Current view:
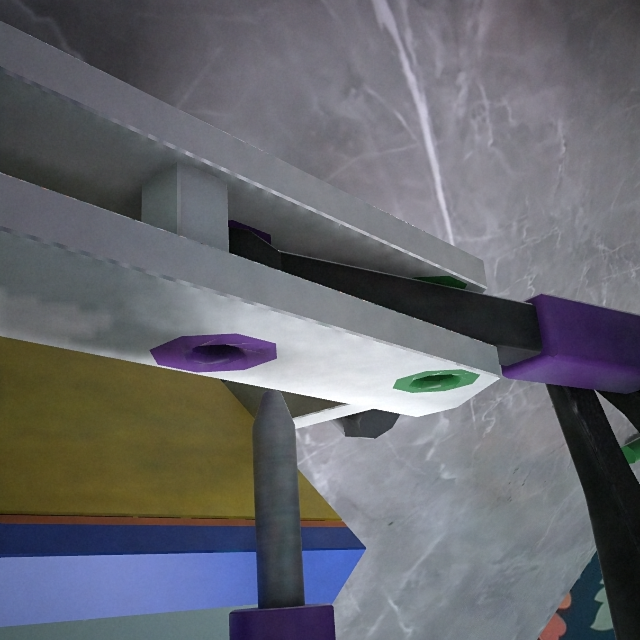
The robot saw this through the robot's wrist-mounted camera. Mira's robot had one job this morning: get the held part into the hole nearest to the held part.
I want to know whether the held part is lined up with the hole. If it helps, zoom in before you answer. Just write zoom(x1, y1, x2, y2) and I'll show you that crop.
zoom(80, 280, 440, 640)
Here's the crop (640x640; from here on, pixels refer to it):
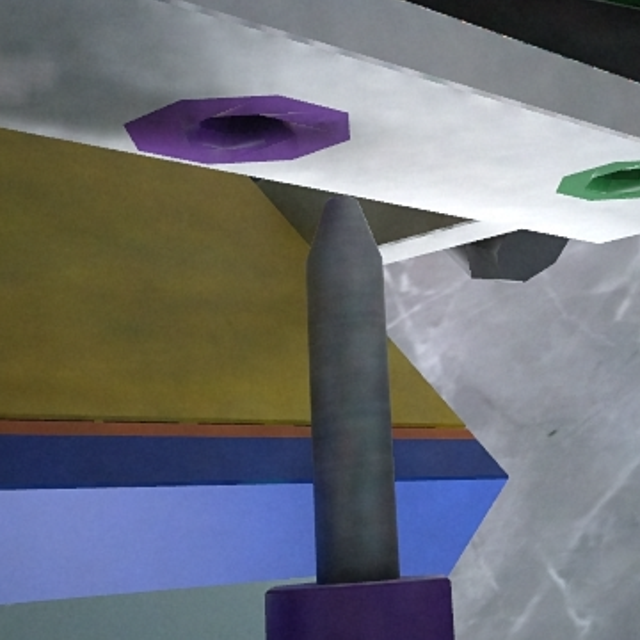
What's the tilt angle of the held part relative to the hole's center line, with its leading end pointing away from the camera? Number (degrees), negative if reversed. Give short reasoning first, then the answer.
If it were straight, the held part would be seen about 76° from end-on
It's seen about 76° from end-on
Its rear end leans 76 - 76 = 0°
=> 0
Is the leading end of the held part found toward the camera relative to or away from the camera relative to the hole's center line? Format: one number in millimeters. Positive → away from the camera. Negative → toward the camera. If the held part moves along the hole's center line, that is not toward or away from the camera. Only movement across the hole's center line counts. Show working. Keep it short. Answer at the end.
Leading end at (341, 198), hole at (240, 132)
Gap along the axis ≈ 5.2 mm
Pushed straight in, it lands at (338, 135)
Its miss has a component of 6.8 px away from the camera
Scale that way ≈ 3.78 px/mm
Offset = 6.8 / 3.78 = 1.8 mm
=> +1.8
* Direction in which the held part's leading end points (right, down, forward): [-0.06, -0.94, 0.33]
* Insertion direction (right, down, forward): [-0.07, -0.94, 0.34]
